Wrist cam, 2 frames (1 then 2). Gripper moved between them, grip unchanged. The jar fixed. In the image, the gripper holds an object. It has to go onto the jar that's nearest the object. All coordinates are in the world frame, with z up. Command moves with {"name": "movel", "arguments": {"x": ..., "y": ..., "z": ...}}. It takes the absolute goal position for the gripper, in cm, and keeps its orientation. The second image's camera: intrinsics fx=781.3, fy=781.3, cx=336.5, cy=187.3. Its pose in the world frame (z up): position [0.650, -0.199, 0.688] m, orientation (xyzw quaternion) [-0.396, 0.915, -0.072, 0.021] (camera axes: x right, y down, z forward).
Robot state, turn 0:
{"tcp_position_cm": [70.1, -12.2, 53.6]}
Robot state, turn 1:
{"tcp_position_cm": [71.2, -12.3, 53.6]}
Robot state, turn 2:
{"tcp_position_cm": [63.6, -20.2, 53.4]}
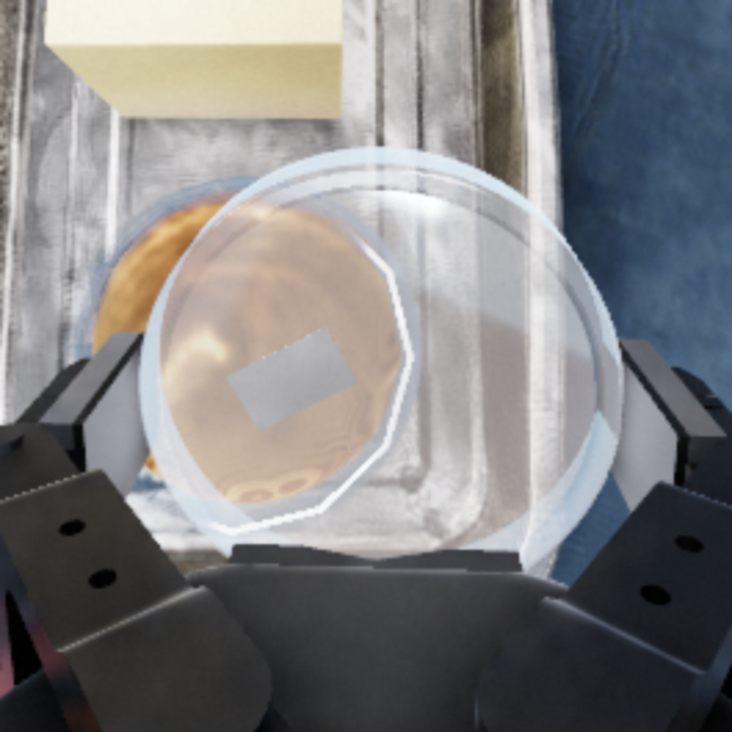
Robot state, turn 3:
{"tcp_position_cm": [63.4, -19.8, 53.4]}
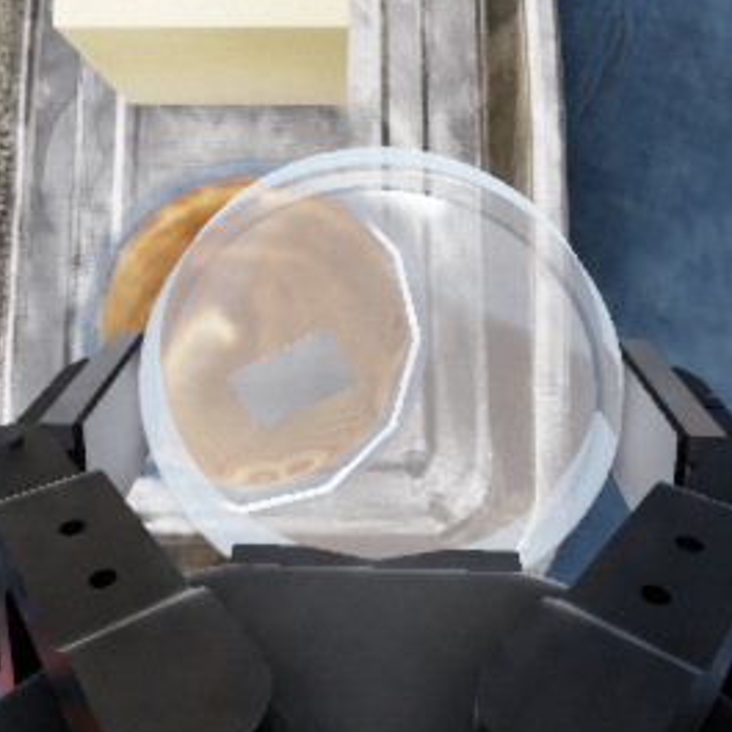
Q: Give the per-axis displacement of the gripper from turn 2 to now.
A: [-0.2, 0.4, 0.0]
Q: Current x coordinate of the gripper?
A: 63.4
